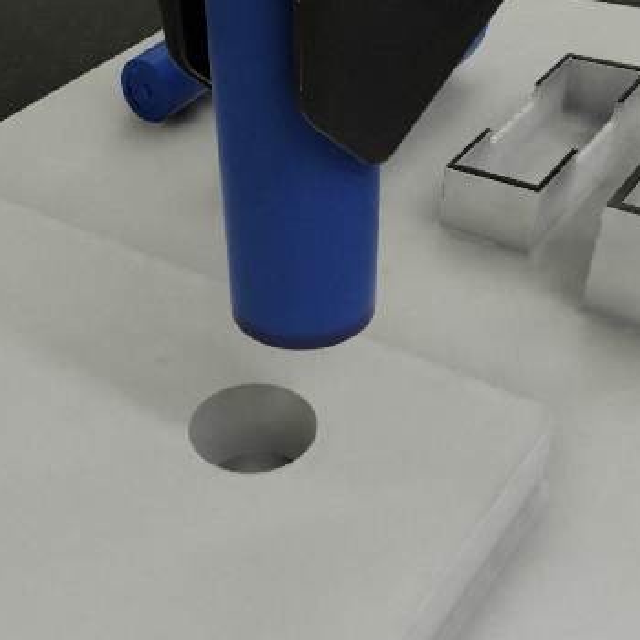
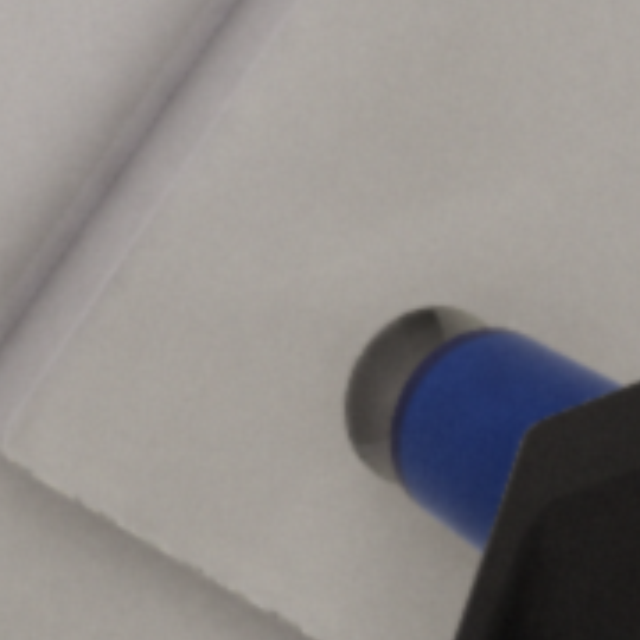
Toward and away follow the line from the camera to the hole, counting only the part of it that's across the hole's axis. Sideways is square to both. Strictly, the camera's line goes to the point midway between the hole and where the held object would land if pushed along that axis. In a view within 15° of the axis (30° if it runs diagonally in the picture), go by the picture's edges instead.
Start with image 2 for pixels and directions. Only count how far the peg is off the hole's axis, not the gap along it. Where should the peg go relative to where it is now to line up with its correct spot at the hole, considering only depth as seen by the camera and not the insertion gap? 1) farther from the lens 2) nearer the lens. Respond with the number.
1
